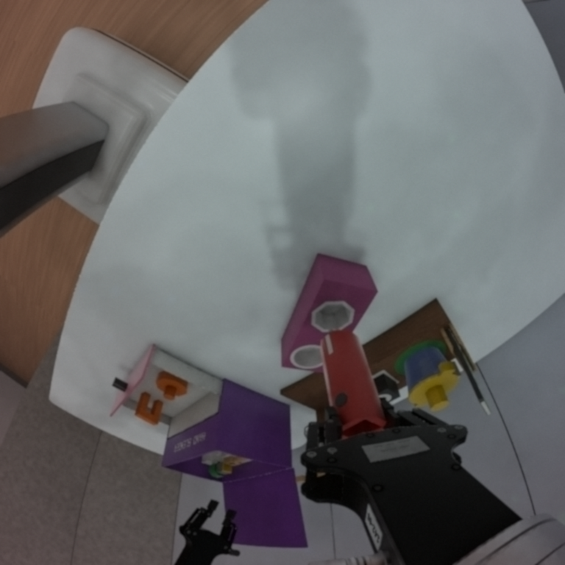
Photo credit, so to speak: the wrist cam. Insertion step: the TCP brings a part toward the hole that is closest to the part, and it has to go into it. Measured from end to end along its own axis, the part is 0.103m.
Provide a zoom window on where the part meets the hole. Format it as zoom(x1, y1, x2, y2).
zoom(240, 260, 450, 470)
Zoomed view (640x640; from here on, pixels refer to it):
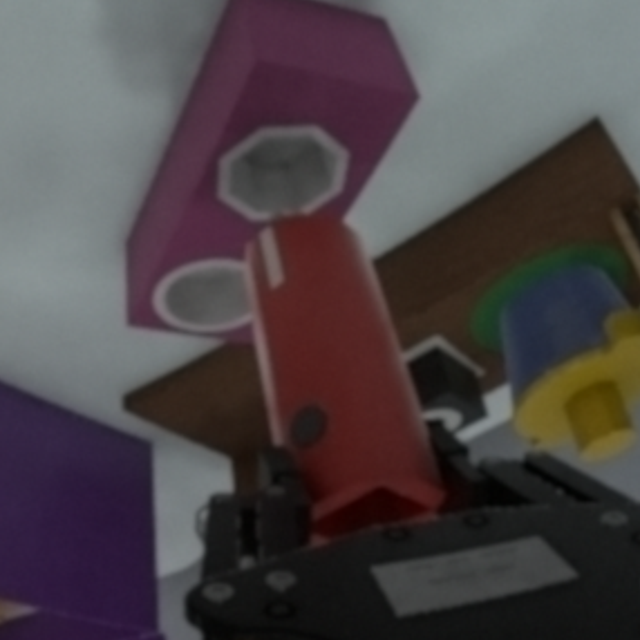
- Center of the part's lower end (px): (293, 223)
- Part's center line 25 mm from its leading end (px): (308, 280)
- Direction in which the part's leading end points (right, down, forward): [-0.03, -0.52, 0.86]
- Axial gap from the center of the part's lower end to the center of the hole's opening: 21 mm
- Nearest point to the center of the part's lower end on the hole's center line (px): (293, 223)
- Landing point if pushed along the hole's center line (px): (283, 175)
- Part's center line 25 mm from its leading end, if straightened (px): (306, 287)

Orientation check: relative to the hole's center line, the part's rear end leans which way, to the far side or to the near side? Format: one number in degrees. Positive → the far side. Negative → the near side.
-6

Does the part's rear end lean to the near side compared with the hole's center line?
Yes

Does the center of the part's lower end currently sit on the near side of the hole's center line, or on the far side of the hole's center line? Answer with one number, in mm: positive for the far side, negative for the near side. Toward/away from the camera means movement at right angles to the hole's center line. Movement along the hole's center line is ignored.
0

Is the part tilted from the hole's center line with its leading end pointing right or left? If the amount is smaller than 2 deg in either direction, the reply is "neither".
Left
